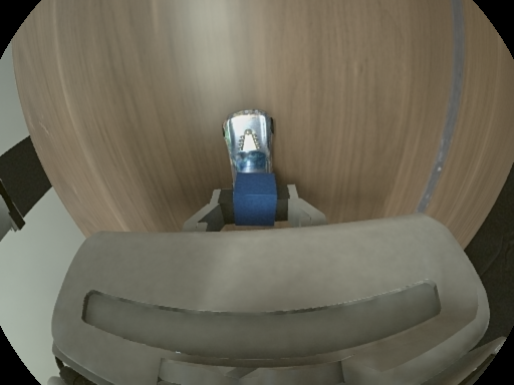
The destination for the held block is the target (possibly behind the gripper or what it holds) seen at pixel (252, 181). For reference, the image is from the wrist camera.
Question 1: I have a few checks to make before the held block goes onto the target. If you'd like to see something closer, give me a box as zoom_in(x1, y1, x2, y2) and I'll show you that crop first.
zoom_in(220, 130, 330, 240)
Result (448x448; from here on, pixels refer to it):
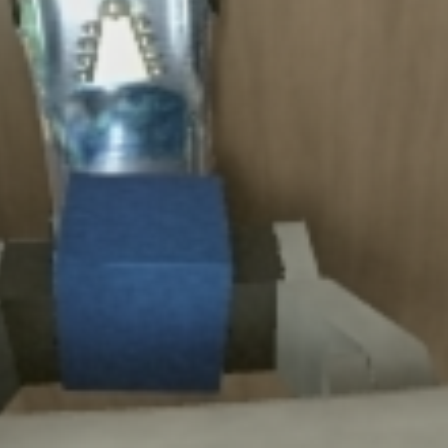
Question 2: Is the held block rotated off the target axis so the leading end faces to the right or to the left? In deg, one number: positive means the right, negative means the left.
0
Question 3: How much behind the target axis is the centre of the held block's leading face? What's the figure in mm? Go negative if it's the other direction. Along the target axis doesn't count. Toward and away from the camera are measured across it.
4
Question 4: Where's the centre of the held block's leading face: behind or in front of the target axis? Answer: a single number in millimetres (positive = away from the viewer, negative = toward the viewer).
4
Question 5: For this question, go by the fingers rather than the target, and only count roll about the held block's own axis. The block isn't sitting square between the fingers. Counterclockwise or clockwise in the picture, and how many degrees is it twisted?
Clockwise, 6°
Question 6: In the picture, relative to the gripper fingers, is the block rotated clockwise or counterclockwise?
It's rotated clockwise.
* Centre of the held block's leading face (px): (143, 236)
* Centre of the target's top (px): (131, 209)
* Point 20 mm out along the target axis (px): (130, 282)
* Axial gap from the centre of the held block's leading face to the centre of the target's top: 2 mm
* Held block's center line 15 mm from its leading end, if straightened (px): (143, 291)
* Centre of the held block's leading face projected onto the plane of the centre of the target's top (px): (143, 229)
